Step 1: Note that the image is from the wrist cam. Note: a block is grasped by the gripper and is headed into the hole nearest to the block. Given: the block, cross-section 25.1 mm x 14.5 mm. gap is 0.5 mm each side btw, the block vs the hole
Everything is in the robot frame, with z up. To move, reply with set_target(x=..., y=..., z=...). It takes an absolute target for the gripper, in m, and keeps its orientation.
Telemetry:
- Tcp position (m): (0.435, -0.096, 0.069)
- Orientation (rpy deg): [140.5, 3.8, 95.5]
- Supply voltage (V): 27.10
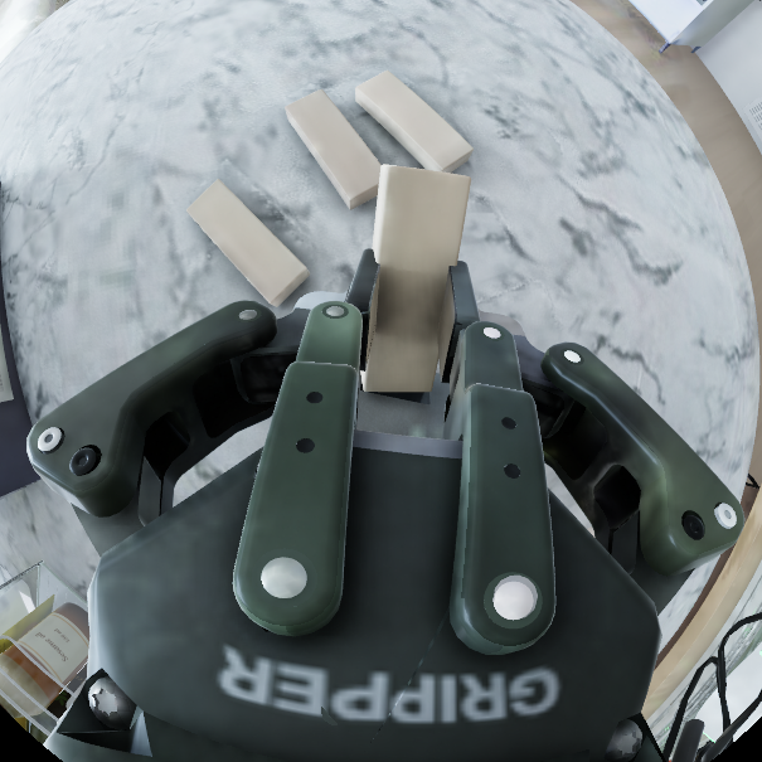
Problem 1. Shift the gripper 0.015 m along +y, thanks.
set_target(x=0.435, y=-0.081, z=0.069)
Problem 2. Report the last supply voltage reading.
27.10 V
